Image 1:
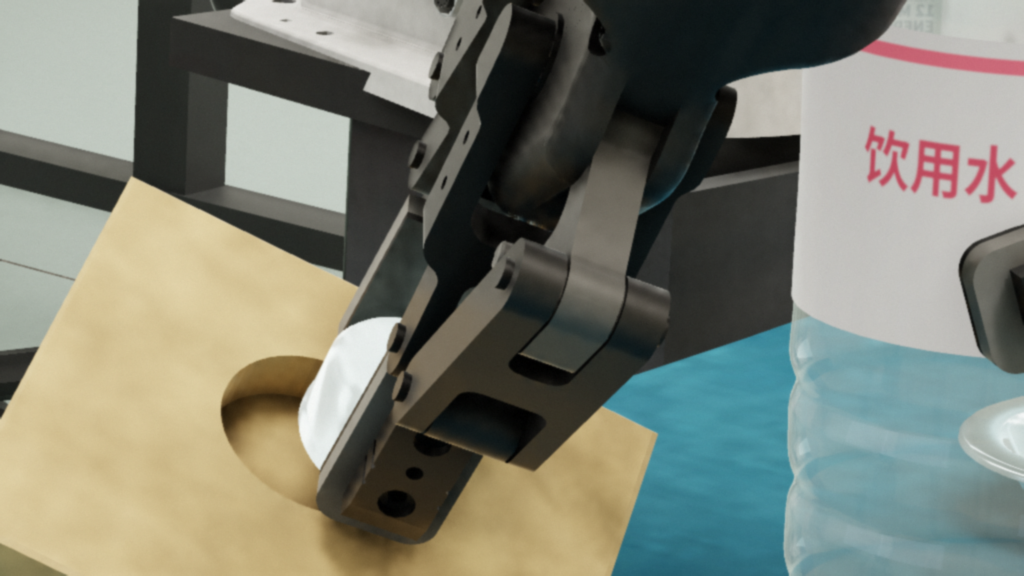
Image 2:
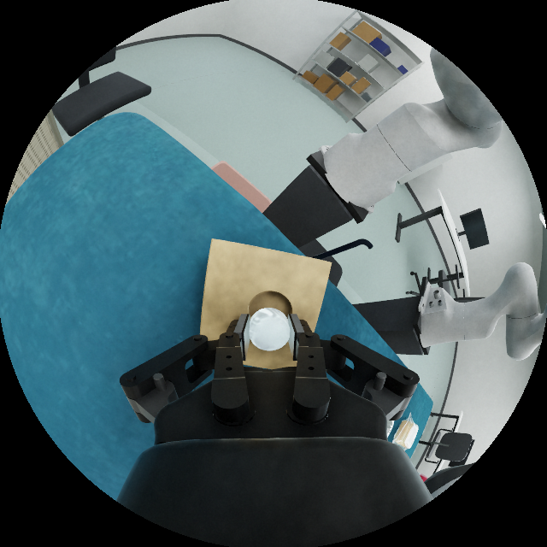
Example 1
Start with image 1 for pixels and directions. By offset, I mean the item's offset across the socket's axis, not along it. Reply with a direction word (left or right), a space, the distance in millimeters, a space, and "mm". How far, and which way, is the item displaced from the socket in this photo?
right 10 mm
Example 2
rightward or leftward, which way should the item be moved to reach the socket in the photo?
leftward
